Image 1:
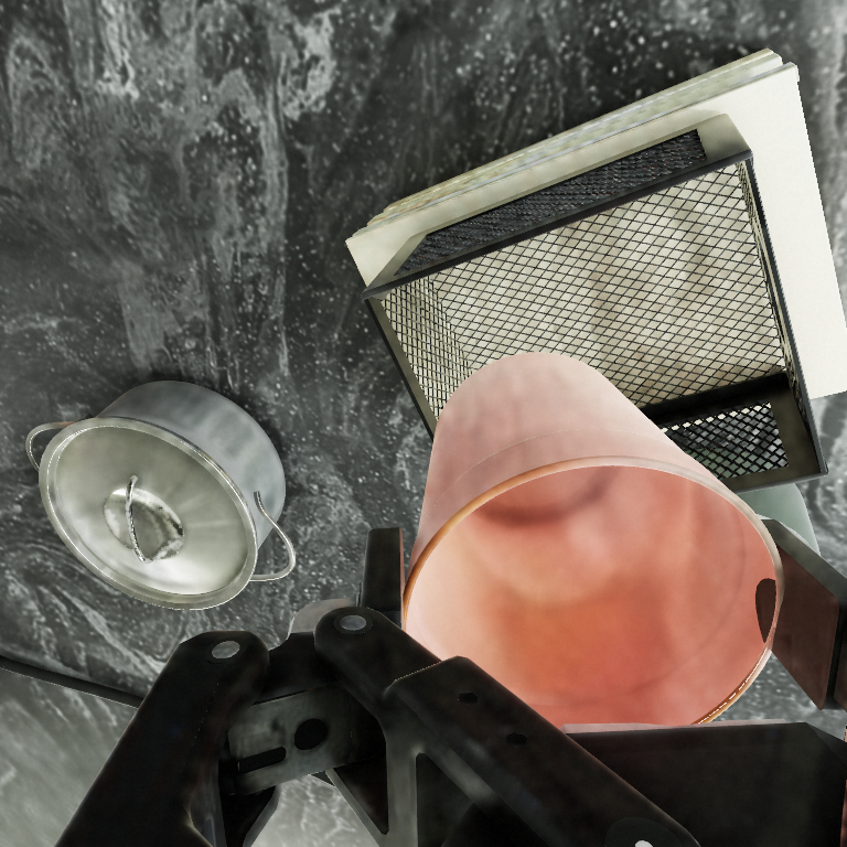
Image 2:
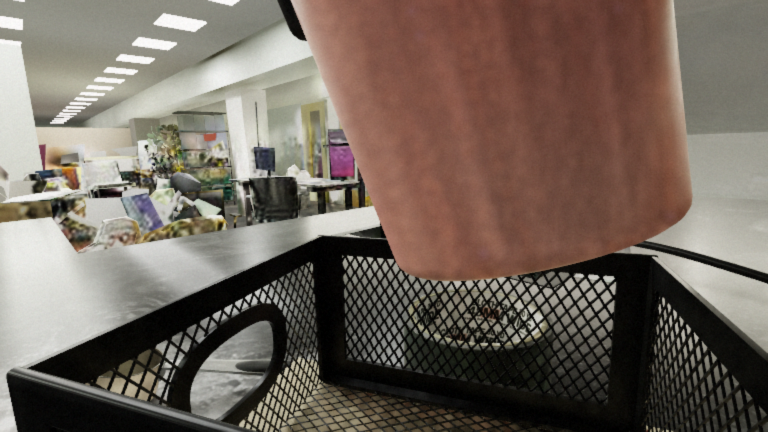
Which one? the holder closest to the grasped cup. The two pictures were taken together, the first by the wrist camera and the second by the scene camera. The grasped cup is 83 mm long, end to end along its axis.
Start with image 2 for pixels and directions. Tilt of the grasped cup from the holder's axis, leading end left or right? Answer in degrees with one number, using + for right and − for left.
16

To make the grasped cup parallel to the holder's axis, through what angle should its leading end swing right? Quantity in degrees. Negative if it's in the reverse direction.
-16

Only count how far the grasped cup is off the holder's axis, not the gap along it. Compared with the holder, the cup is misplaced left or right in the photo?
Right

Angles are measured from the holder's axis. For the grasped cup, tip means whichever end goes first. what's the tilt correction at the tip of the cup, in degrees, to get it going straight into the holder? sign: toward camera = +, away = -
-3°

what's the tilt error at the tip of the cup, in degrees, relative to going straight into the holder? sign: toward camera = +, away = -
+3°

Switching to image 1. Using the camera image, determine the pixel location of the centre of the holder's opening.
(590,384)

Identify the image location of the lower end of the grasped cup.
(530,440)

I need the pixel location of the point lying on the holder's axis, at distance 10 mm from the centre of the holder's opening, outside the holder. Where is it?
(588,400)

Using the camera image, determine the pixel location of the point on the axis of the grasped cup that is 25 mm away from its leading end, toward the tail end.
(544,482)

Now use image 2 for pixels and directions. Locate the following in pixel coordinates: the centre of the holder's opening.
(430,296)

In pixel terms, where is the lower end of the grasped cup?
(527,238)

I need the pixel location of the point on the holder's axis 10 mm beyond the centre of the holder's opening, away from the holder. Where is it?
(430,252)

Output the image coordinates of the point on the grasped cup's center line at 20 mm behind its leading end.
(503,147)

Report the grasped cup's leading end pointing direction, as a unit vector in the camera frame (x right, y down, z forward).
[0.28, 0.96, 0.06]

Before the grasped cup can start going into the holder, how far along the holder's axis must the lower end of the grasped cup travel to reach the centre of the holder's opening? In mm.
13 mm

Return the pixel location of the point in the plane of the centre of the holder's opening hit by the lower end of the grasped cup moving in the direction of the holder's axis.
(525,295)

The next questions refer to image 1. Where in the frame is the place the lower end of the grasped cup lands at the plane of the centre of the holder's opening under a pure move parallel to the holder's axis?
(535,418)

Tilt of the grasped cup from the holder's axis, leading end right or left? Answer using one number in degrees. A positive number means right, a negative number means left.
-15
